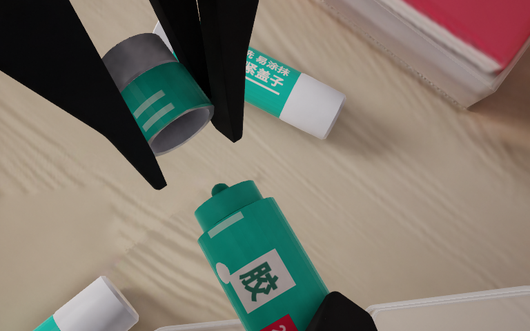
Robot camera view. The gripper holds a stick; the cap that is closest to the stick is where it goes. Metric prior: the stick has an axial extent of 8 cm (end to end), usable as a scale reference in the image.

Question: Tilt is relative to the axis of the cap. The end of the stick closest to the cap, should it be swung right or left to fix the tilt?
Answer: It should be swung left.
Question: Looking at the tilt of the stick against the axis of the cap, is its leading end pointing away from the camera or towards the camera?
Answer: Away
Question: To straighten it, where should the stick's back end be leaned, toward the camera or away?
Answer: It should be leaned away from the camera.
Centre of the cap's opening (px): (180,131)
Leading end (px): (216,184)
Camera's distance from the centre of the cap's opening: 16.3 cm
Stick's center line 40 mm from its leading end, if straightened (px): (298,298)
